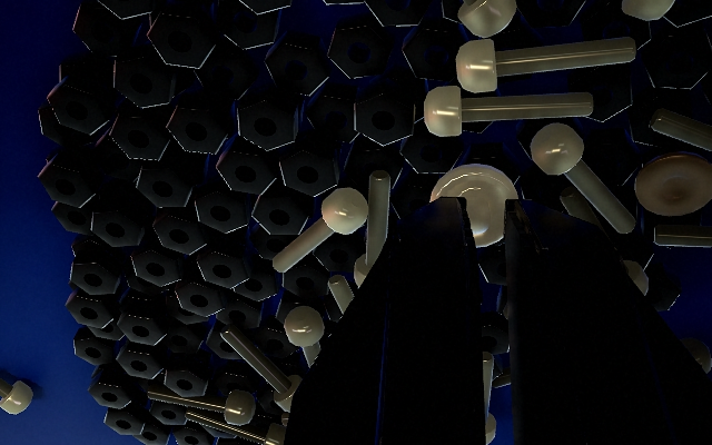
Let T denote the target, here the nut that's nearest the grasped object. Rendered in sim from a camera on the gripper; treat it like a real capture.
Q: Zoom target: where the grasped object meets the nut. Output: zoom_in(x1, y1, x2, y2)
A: zoom_in(390, 80, 560, 250)
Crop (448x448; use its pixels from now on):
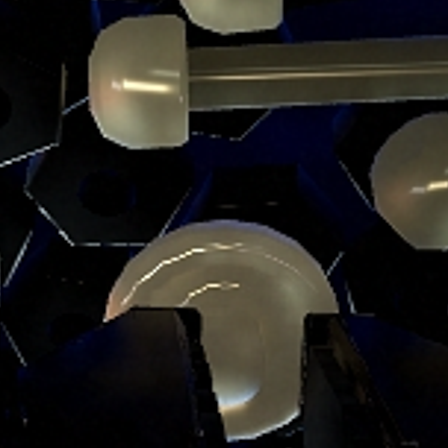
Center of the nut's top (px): [260, 259]
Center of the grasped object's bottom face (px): [220, 325]
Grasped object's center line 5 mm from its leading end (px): [226, 371]
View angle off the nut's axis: 39°
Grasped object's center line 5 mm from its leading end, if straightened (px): [216, 392]
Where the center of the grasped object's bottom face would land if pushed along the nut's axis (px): [223, 269]

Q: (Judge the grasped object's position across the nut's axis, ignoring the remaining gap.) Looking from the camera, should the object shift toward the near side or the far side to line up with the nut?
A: Near side

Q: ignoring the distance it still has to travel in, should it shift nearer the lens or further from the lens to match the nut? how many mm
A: nearer the lens, 0.7 mm

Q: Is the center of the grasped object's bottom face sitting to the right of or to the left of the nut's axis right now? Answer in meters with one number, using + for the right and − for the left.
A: -0.0018

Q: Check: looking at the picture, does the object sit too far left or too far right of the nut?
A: Too far left

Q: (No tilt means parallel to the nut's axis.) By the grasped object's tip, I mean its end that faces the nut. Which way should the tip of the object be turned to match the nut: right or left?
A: Right

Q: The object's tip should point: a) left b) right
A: b

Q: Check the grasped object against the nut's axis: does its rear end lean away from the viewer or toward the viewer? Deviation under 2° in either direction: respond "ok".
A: Toward

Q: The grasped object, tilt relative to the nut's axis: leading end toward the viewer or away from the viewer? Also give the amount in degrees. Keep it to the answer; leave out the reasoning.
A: 14° away
